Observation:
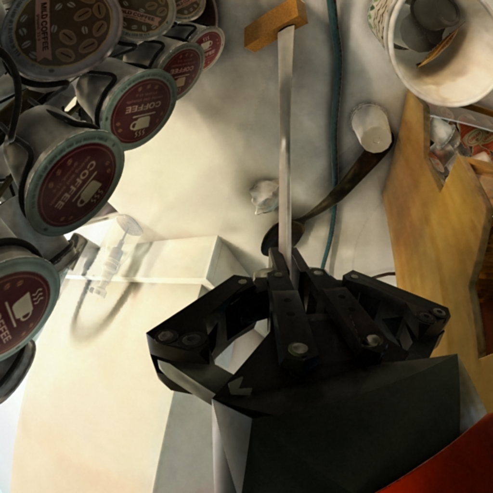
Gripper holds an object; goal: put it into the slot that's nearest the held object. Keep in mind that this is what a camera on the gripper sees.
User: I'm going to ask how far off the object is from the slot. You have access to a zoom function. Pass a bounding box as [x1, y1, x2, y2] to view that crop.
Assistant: [230, 0, 330, 100]
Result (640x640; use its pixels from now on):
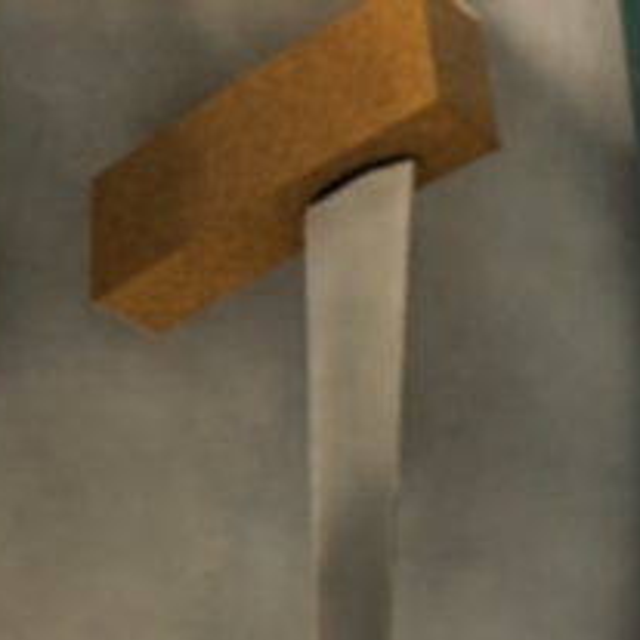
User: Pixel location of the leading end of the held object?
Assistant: (356, 182)
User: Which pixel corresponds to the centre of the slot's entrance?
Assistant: (356, 183)
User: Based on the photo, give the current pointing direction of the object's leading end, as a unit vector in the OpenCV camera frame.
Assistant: [0.01, -1.00, -0.09]
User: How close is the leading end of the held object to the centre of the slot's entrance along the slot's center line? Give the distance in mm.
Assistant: 1 mm
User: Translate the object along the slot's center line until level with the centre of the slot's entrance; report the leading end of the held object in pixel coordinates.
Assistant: (355, 174)
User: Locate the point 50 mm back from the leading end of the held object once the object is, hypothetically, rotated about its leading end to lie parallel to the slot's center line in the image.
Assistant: (383, 505)
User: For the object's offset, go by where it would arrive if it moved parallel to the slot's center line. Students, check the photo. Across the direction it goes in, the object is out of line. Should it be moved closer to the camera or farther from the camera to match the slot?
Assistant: Farther
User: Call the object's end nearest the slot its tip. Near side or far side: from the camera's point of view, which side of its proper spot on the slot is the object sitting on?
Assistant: Near side
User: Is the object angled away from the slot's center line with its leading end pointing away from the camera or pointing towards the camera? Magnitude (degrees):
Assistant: 0°
